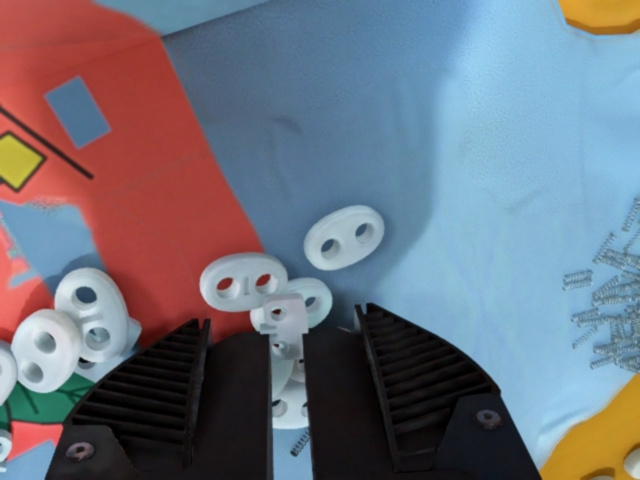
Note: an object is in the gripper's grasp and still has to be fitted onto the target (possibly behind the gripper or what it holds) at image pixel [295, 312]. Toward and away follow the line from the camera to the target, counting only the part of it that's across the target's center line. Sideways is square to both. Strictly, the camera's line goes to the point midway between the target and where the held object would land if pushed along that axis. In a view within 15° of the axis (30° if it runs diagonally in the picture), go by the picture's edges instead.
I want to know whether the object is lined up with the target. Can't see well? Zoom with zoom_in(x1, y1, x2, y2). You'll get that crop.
zoom_in(190, 230, 370, 410)
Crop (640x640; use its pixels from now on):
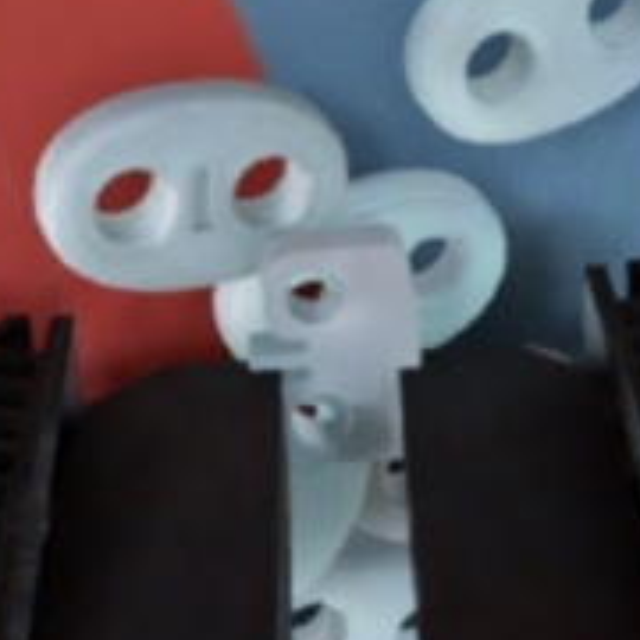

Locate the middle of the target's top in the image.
[373, 292]

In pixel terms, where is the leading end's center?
[333, 334]

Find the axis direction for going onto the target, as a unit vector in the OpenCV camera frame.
[-0.38, -0.36, 0.85]

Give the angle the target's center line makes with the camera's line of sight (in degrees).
35 degrees

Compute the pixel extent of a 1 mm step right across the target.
13.4

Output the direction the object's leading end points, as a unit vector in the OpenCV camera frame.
[-0.07, -0.42, 0.91]

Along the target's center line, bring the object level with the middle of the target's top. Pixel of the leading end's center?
[313, 306]

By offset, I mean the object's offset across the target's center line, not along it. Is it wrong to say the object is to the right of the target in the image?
Yes

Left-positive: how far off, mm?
4.2 mm

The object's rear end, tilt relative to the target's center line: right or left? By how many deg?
Left, 16 degrees
